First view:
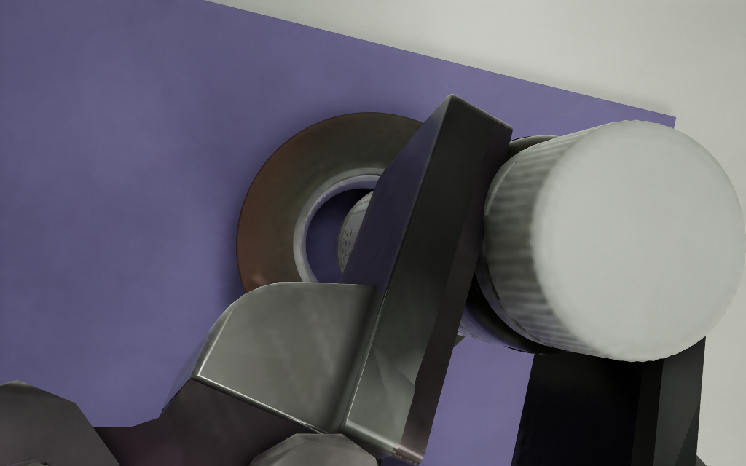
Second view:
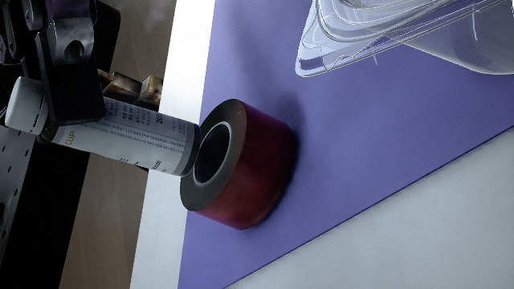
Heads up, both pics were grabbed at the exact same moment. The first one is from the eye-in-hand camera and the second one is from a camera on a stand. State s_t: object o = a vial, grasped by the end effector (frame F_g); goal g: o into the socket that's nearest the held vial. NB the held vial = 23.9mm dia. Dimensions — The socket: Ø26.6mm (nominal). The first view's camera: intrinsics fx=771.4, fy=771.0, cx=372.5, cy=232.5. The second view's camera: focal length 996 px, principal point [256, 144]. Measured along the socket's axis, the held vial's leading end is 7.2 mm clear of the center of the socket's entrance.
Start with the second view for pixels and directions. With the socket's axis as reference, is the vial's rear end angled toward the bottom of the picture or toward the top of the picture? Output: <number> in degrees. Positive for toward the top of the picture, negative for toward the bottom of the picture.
-7
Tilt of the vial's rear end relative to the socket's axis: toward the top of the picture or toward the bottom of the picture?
down
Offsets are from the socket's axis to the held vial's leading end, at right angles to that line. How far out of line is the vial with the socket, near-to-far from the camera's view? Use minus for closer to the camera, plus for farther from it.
+4.0 mm
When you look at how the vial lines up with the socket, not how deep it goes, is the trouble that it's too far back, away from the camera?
Yes
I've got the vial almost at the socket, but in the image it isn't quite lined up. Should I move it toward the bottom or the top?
top
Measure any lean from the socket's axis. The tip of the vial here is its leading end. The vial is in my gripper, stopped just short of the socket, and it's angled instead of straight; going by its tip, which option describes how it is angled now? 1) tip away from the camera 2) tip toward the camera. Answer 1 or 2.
2
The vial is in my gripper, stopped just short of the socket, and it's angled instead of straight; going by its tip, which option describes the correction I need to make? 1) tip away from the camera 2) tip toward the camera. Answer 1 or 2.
1
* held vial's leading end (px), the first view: [397, 250]
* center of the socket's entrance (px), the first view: [370, 243]
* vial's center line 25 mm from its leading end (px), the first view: [442, 248]
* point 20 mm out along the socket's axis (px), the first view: [378, 240]
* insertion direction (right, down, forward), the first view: [-0.07, 0.04, 1.00]
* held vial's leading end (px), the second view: [191, 151]
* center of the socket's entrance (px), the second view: [211, 153]
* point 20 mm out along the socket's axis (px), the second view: [171, 136]
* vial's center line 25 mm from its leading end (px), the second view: [136, 135]
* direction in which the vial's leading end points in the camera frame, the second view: [0.90, 0.26, 0.34]
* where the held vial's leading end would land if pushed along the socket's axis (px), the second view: [206, 157]
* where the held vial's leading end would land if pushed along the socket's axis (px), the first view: [394, 251]
